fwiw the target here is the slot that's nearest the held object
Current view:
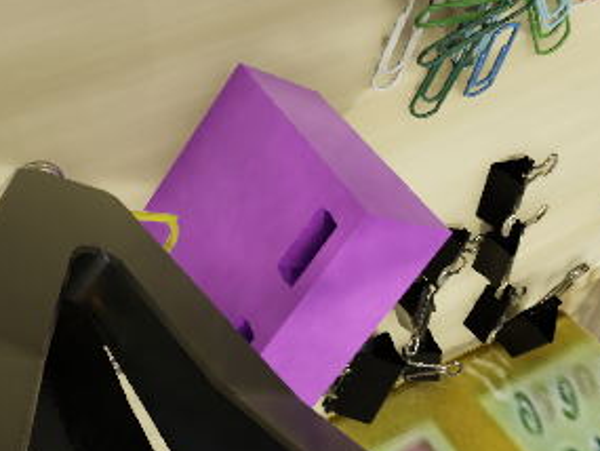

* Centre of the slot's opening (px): [306, 246]
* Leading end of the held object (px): [172, 245]
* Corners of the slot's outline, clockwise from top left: [322, 203], [339, 224], [290, 290], [275, 267]
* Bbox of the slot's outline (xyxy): [275, 203, 339, 290]
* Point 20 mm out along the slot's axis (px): [223, 233]
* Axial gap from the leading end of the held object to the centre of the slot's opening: 28.1 mm
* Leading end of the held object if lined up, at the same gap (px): [184, 227]
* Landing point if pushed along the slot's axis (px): [295, 261]
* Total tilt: 7°
